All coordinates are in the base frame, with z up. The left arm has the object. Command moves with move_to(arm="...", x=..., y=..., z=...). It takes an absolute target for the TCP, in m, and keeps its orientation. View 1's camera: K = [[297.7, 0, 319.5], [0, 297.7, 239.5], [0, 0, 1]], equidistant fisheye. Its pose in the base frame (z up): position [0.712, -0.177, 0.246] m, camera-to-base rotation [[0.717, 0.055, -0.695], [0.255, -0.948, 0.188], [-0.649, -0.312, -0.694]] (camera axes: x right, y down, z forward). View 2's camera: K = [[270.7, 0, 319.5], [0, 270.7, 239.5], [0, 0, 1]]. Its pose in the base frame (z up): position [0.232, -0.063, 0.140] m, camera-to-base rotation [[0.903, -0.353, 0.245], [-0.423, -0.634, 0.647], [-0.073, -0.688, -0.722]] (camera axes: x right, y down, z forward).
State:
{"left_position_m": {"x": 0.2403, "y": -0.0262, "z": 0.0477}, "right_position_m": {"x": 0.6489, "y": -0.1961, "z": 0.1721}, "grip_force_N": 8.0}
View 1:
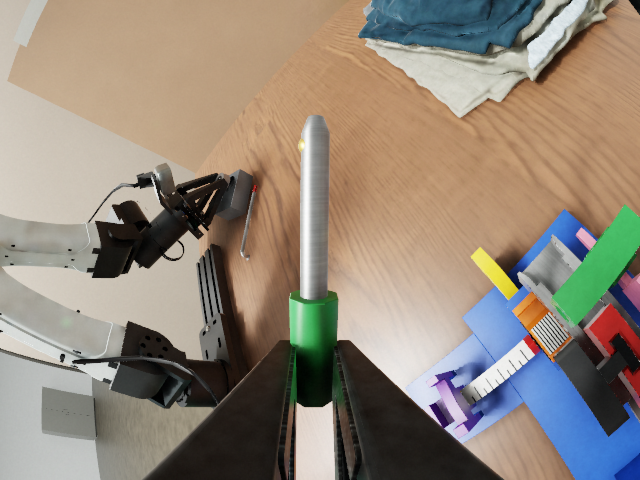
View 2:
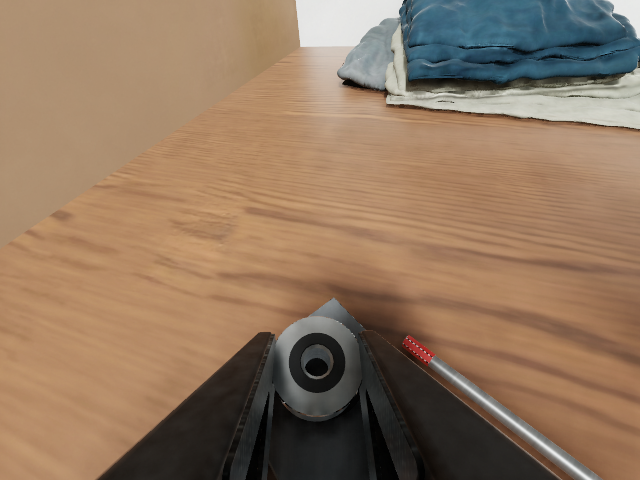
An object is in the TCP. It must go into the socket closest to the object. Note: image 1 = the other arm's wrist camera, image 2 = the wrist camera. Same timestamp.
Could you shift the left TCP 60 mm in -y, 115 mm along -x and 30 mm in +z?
move_to(arm="left", x=0.1253, y=-0.0862, z=0.0777)
